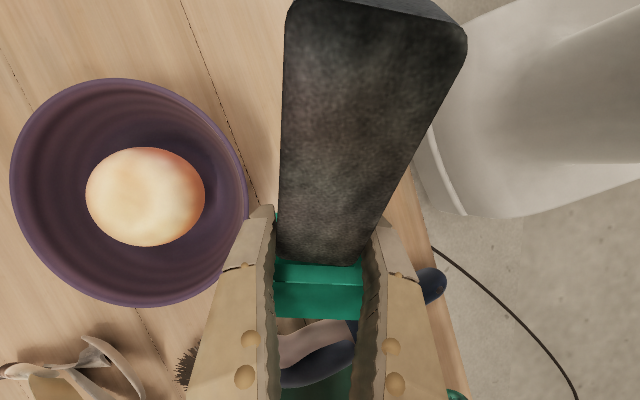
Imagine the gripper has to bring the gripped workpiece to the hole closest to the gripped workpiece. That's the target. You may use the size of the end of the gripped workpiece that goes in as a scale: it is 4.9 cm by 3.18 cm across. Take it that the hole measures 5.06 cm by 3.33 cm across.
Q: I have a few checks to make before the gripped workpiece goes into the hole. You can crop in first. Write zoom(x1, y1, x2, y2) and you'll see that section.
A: zoom(120, 0, 480, 360)
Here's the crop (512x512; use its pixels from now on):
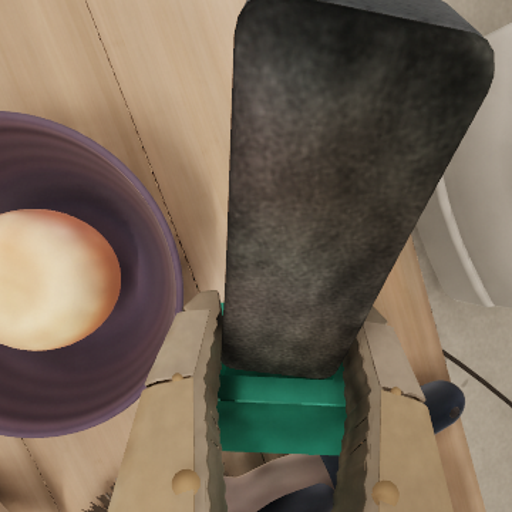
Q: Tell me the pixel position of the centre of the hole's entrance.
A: (278, 348)
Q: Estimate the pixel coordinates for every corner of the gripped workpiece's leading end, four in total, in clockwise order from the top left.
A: (236, 311), (323, 322), (325, 381), (226, 370)
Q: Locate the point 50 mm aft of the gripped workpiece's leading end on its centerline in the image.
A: (297, 270)
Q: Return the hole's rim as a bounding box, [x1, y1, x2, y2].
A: [218, 320, 335, 380]
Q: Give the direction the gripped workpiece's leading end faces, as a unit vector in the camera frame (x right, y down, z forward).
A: [-0.15, 0.65, 0.75]
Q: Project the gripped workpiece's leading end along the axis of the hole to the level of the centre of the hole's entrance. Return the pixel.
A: (277, 351)
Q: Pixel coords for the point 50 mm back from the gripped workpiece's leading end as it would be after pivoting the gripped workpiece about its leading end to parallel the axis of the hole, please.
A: (286, 253)
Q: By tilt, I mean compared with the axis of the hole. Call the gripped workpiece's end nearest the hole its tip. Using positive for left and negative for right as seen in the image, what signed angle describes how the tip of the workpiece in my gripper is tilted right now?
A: 5°
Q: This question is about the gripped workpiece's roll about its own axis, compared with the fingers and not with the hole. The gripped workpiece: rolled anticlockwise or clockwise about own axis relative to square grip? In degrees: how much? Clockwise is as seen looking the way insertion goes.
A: clockwise, 2°
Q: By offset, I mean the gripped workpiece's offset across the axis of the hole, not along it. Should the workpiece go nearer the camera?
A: No
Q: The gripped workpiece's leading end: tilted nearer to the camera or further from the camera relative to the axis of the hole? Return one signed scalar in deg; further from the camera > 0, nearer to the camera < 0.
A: +10
